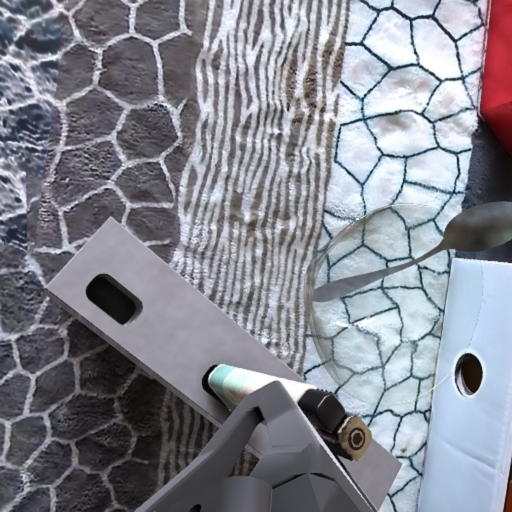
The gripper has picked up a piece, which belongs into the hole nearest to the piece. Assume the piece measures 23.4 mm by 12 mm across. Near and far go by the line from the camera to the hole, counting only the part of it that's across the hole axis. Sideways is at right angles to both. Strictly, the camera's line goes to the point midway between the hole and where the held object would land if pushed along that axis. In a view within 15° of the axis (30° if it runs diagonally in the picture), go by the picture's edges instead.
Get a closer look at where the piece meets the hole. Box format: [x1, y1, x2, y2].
[200, 270, 380, 450]
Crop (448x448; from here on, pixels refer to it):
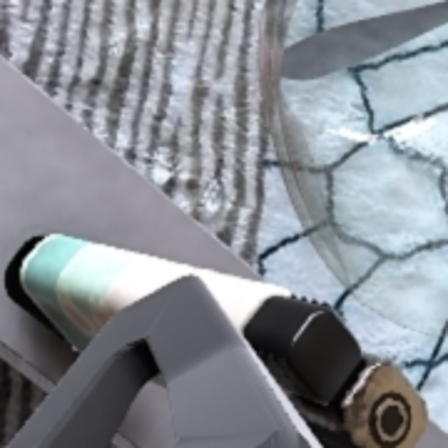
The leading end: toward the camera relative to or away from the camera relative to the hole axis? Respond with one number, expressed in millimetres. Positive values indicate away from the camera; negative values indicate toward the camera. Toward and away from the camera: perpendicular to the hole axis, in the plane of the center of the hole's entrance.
+0.4
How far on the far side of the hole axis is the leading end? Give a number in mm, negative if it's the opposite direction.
+0.4
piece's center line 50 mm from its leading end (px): (227, 345)
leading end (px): (72, 295)
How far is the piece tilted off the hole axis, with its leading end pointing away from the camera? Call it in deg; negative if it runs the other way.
-5.2
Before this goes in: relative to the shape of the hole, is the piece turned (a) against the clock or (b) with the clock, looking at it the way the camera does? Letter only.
b
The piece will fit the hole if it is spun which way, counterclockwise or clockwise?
counterclockwise
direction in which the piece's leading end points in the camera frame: [-0.49, 0.09, 0.87]
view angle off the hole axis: 22.2 degrees
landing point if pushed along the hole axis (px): (68, 293)
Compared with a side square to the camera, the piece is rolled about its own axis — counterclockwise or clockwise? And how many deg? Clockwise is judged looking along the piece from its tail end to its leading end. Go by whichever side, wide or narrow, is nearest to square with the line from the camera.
clockwise, 27.3 degrees
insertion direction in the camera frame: [-0.41, 0.12, 0.90]
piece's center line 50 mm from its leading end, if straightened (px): (200, 339)
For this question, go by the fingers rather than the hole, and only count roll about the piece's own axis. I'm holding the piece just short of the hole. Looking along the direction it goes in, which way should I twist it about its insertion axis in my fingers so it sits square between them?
Clockwise
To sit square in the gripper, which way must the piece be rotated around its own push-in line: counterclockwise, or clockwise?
It must be rotated clockwise, by 1.8 degrees.
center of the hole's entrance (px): (66, 295)
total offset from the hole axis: 0.5 mm
